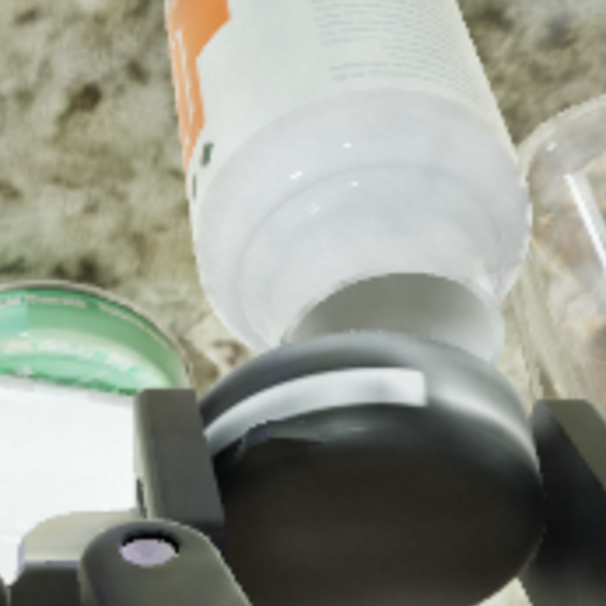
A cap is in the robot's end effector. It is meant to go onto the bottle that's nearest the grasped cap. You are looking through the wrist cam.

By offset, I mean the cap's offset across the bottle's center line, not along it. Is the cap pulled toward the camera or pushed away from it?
pulled
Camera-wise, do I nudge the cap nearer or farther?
farther
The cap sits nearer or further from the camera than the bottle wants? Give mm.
Nearer, 17.8 mm.
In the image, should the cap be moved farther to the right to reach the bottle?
Yes
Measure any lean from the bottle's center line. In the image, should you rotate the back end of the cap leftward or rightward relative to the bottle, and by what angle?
Rightward, 4.7°
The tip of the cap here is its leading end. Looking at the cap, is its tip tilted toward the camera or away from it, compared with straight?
toward
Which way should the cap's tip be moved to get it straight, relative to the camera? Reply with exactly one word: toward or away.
away
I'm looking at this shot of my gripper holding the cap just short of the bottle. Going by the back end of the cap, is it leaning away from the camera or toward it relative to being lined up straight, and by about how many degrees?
Away from the camera, 3.4°
